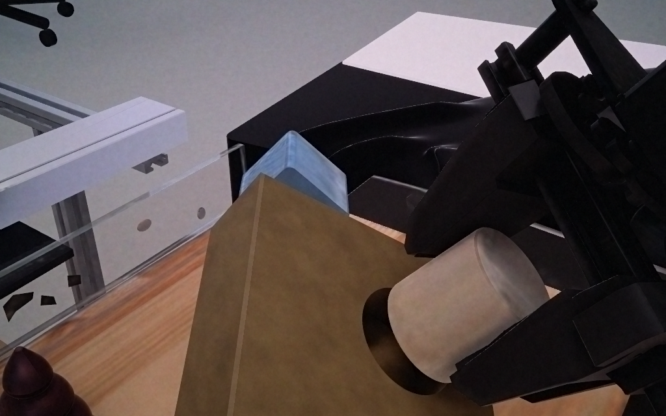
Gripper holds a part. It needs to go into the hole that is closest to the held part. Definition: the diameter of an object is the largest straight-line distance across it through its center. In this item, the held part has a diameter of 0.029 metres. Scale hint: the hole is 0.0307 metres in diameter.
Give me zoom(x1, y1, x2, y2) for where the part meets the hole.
zoom(270, 136, 550, 416)
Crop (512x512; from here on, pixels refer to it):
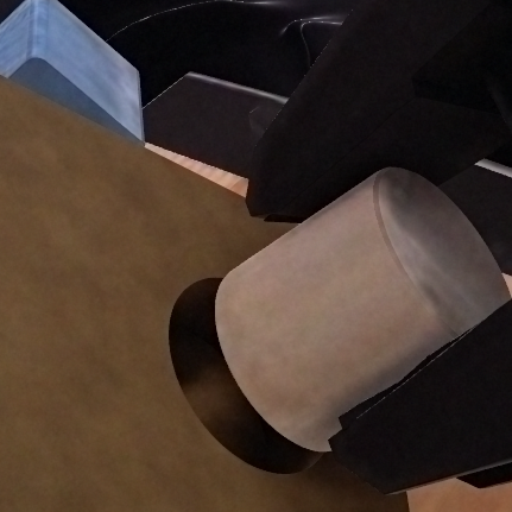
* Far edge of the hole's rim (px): (305, 337)
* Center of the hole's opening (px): (253, 371)
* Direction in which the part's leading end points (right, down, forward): [-0.66, 0.54, 0.52]
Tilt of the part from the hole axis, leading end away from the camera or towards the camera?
Towards
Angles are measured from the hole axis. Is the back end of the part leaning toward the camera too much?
No
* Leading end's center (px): (283, 358)
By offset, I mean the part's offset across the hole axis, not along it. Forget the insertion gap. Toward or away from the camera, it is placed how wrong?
Too far away from the camera
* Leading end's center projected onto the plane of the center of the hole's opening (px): (263, 371)
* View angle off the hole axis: 51°
